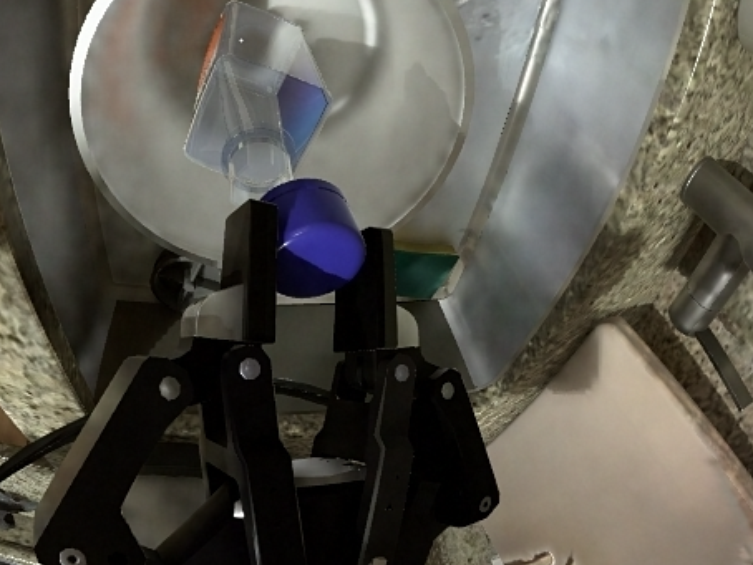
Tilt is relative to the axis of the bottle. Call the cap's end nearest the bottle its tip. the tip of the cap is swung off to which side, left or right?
left

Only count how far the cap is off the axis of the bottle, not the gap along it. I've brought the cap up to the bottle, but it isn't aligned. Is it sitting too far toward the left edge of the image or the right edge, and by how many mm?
The right edge, 12.1 mm

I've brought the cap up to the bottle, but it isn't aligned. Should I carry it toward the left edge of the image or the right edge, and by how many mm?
The left edge, 12.1 mm

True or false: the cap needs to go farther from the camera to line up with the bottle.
True
